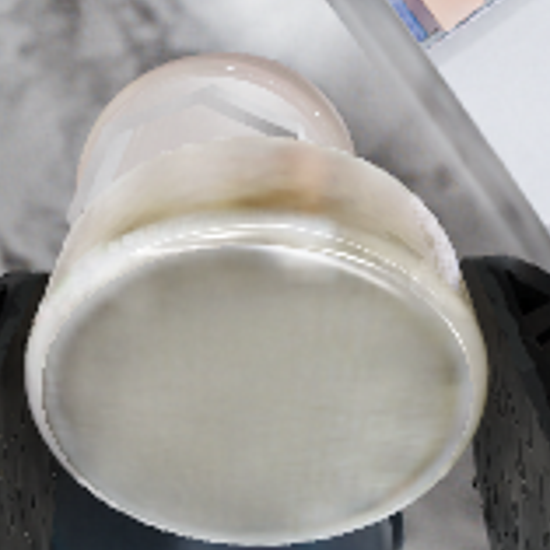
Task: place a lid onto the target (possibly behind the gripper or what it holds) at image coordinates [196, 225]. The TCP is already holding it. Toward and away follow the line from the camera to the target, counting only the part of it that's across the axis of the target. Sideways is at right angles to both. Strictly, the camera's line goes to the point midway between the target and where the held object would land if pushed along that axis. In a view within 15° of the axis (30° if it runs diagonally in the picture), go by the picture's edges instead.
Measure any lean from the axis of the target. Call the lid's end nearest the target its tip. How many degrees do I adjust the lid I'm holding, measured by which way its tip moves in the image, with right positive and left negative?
12.2°

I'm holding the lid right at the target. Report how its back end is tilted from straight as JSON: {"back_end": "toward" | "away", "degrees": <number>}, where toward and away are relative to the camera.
{"back_end": "away", "degrees": 15.6}

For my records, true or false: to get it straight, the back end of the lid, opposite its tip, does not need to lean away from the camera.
True

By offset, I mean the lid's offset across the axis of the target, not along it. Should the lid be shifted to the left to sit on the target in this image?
Yes
